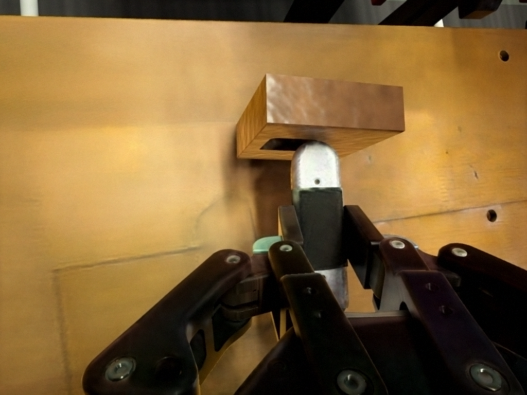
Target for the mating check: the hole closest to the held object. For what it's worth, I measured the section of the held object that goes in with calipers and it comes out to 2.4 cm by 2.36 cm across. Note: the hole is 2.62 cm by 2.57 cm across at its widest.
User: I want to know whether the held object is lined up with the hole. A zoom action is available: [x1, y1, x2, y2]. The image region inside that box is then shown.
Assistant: [210, 90, 420, 300]
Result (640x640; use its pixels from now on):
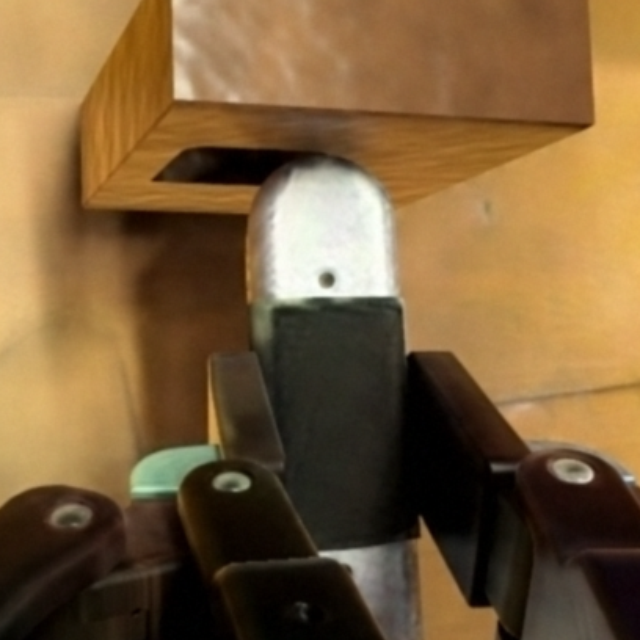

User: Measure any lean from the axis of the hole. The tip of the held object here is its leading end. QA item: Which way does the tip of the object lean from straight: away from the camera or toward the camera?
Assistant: The tip leans 5° away from the camera.

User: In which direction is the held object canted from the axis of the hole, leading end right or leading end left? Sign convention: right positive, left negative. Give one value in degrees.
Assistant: -1

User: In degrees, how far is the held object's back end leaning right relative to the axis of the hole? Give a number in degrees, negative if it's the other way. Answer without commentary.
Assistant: 1

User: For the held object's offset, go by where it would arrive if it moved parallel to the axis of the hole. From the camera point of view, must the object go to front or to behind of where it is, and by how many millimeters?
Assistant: To behind, 2.3 mm

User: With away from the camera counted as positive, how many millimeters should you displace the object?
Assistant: 2.3 mm

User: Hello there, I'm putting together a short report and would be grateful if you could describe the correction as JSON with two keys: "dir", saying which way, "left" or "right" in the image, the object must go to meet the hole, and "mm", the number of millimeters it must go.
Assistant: {"dir": "left", "mm": 12.9}

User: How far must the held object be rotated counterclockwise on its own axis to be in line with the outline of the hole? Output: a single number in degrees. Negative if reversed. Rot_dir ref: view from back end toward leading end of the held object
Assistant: -18

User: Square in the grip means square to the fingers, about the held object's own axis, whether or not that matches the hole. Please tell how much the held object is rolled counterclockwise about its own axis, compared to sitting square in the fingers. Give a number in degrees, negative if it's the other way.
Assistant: 5
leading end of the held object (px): (313, 173)
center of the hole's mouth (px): (237, 167)
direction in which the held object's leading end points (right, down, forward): [-0.03, -0.98, 0.18]
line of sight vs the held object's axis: 72°
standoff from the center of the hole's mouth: 2.1 mm
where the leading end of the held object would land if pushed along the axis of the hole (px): (312, 161)
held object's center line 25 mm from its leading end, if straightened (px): (317, 318)
